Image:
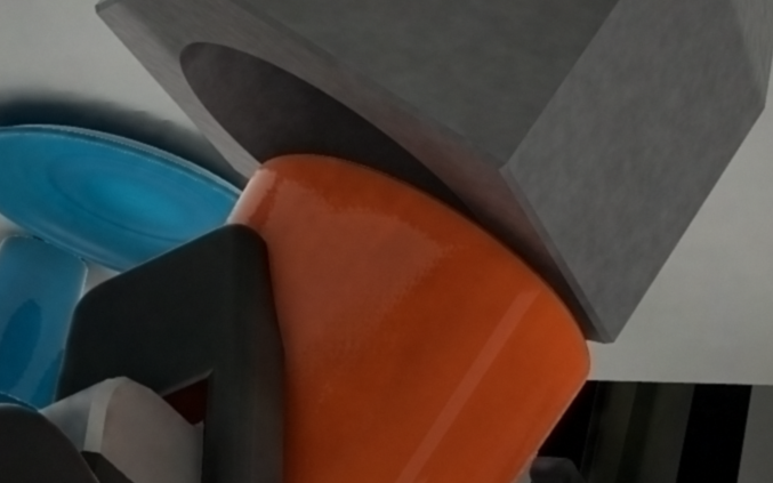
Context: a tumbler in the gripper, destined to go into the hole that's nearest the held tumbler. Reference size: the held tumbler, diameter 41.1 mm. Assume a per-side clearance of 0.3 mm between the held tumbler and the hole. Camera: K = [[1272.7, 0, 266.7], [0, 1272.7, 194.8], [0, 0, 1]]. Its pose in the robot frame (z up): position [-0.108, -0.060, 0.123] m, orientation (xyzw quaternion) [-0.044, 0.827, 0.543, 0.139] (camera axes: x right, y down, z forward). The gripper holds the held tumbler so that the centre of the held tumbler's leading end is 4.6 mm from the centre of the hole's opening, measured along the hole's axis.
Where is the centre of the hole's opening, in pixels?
(337, 169)
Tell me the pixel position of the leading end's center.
(413, 280)
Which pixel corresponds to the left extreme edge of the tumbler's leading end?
(254, 173)
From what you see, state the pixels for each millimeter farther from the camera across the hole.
2.4
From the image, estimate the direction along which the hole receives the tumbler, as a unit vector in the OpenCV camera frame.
[0.58, -0.79, 0.20]
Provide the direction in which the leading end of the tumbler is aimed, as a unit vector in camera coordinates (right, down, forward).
[0.54, -0.76, 0.37]
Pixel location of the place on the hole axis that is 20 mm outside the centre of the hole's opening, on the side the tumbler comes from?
(228, 321)
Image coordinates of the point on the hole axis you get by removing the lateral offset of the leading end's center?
(312, 204)
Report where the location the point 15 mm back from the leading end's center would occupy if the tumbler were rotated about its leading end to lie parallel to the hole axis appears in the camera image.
(333, 395)
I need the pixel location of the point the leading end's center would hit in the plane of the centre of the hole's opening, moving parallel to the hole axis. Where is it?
(437, 245)
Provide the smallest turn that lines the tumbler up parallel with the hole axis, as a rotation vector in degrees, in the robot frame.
[-9, 4, 3]
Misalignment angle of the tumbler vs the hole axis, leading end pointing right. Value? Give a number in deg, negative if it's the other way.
-1
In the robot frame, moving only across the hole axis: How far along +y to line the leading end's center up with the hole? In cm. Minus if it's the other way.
-0.5
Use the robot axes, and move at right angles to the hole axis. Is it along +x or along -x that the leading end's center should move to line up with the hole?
+x
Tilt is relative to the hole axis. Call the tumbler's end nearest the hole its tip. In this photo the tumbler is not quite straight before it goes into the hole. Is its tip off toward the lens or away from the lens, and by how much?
Away from the lens, 10°
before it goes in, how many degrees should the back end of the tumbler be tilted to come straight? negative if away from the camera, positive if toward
-10°
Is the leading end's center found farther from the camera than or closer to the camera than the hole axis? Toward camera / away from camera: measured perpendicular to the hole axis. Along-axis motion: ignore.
farther
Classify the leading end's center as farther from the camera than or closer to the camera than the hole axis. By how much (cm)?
0.2 cm farther
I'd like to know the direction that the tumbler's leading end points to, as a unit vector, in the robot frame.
[-0.28, 0.07, -0.96]
